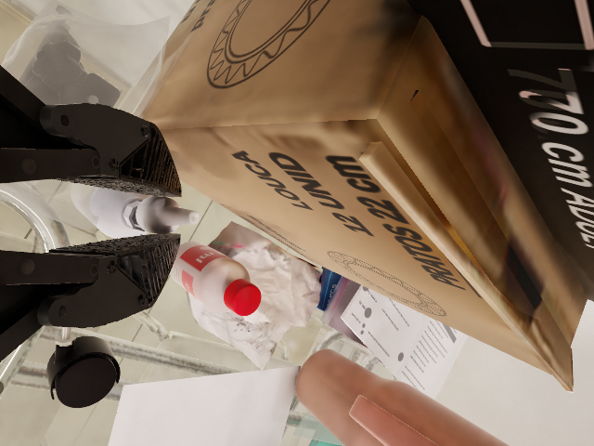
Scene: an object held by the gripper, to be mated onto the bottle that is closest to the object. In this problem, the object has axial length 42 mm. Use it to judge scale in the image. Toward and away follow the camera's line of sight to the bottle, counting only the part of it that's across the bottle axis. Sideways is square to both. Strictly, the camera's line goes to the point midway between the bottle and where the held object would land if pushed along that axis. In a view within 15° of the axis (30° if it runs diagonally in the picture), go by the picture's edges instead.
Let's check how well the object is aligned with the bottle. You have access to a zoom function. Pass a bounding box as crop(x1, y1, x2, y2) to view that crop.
crop(110, 170, 210, 270)
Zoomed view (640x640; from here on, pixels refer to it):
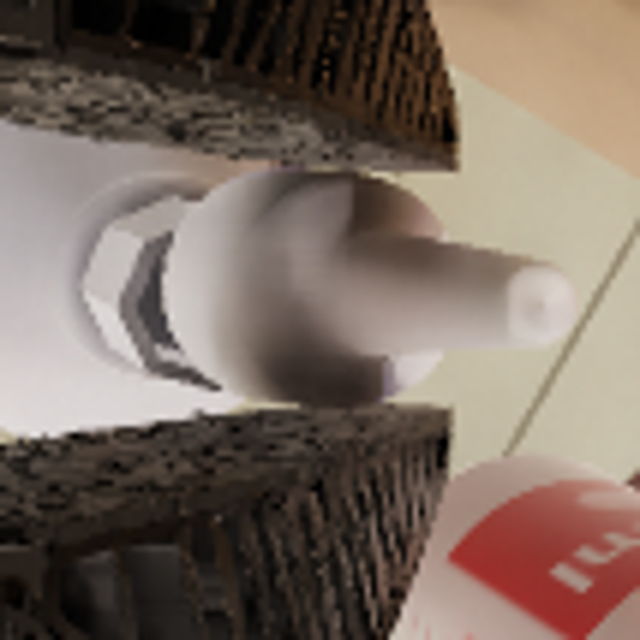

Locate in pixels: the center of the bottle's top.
(213, 304)

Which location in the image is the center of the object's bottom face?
(277, 285)

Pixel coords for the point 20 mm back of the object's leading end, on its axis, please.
(393, 293)

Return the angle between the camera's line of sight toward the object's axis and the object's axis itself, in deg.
24

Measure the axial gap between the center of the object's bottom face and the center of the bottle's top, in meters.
0.002

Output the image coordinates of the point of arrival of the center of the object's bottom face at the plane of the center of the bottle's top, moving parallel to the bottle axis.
(271, 282)

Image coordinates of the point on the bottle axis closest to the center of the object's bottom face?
(219, 307)

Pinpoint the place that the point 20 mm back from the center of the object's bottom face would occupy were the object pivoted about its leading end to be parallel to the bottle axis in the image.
(361, 327)

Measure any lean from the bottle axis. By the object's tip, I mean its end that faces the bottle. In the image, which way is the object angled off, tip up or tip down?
Tip down

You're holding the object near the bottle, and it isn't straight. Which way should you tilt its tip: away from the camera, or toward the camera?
away

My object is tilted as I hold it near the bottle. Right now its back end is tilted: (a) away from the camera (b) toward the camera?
a

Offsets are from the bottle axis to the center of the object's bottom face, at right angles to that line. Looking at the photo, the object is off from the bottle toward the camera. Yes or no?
No

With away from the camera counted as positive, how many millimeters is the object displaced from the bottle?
3 mm

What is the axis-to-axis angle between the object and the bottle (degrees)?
10
